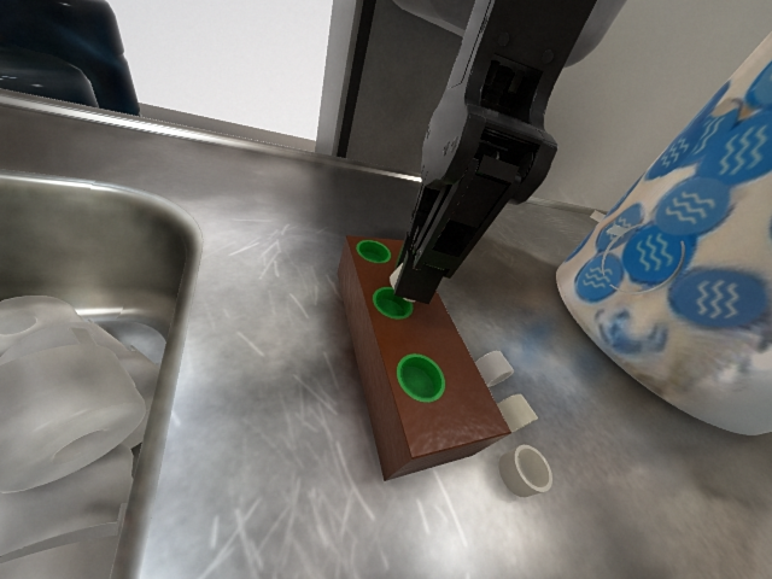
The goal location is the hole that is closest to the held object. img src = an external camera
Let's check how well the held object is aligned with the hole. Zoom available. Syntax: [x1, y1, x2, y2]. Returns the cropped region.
[340, 240, 470, 370]
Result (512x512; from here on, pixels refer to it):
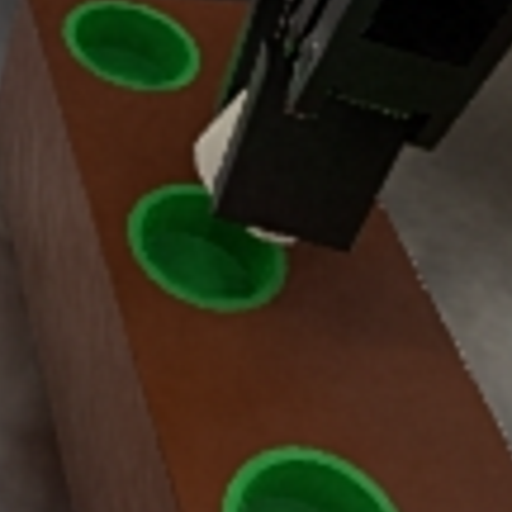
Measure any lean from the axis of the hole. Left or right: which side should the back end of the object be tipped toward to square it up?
Left
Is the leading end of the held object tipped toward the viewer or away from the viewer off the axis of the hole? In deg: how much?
toward, 14 degrees
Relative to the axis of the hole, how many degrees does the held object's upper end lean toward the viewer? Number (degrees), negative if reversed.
-14
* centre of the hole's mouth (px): [208, 244]
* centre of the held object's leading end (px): [246, 192]
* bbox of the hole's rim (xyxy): [140, 193, 275, 300]
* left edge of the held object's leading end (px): [192, 146]
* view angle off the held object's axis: 66 degrees
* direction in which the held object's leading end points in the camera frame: [-0.61, 0.65, 0.45]
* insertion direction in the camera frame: [-0.29, 0.69, 0.66]
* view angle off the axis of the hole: 47 degrees
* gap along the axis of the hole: 8.8 mm
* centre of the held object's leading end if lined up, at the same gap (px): [229, 200]
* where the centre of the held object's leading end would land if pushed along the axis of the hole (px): [225, 236]
